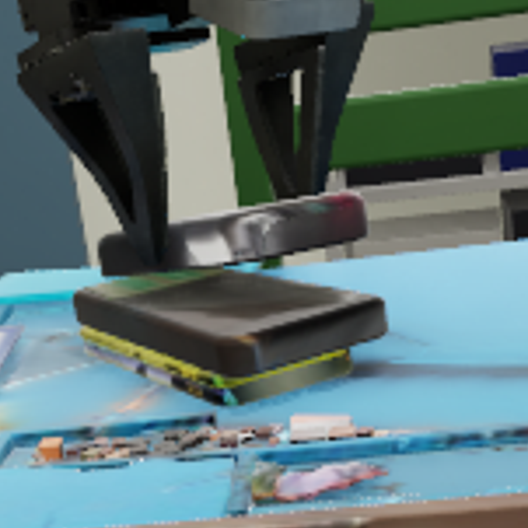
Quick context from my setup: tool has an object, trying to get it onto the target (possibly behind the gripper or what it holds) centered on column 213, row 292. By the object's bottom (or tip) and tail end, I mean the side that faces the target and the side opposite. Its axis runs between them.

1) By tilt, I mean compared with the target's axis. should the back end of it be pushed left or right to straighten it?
right
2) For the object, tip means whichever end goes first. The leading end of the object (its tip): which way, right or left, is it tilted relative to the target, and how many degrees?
Right, 3°
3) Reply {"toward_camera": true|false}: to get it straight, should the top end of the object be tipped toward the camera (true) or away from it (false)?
{"toward_camera": true}
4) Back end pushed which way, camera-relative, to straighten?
Toward the camera.
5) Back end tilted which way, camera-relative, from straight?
Away from the camera.
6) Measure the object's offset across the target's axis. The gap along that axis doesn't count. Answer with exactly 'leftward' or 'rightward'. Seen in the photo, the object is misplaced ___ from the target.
rightward
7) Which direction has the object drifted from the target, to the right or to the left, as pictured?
It has drifted to the right.
